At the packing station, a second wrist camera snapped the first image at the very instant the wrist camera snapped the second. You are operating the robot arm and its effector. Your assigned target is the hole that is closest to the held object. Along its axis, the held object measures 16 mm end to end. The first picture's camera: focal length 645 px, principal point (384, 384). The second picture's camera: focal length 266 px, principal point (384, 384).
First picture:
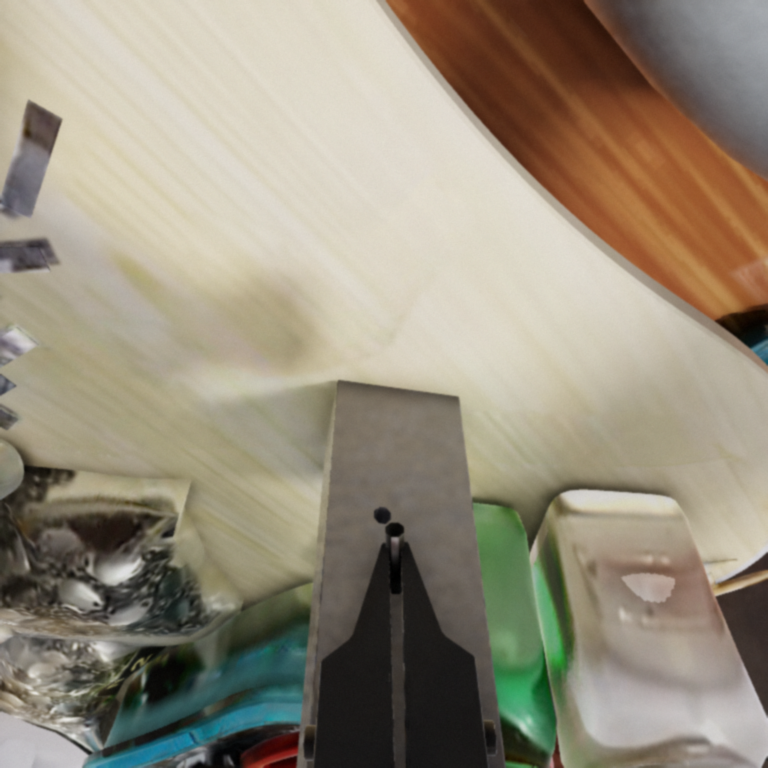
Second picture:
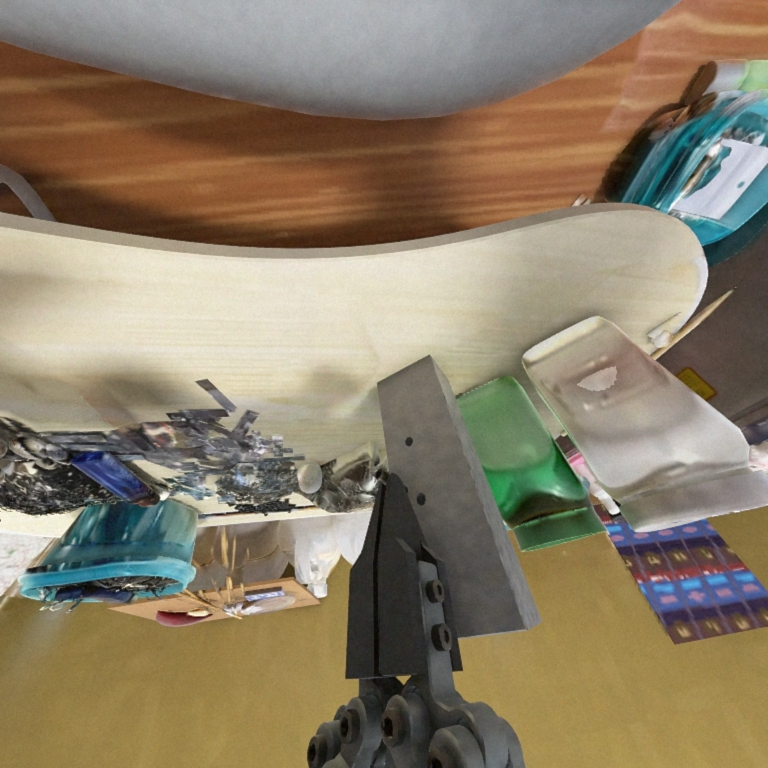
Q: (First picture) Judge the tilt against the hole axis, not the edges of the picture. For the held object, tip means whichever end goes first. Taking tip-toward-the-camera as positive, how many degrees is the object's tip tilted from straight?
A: 12.1 degrees
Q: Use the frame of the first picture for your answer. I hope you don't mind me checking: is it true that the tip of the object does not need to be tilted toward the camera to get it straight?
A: Yes
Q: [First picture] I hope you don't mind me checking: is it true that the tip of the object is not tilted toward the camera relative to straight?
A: No
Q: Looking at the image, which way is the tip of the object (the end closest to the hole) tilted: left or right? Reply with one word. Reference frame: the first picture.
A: right
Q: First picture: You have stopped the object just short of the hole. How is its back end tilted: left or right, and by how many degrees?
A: Left, 16.2°
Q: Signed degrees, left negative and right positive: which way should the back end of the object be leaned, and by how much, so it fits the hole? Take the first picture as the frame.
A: +16.2°
